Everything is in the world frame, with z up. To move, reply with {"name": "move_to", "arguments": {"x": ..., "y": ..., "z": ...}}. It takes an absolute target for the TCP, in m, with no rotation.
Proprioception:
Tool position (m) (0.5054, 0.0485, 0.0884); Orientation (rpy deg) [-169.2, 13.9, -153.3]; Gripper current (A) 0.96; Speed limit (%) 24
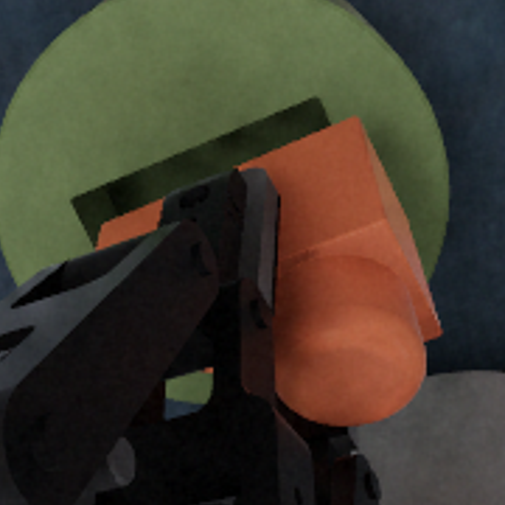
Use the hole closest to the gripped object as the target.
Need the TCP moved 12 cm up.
{"name": "move_to", "arguments": {"x": 0.5054, "y": 0.0485, "z": 0.2084}}
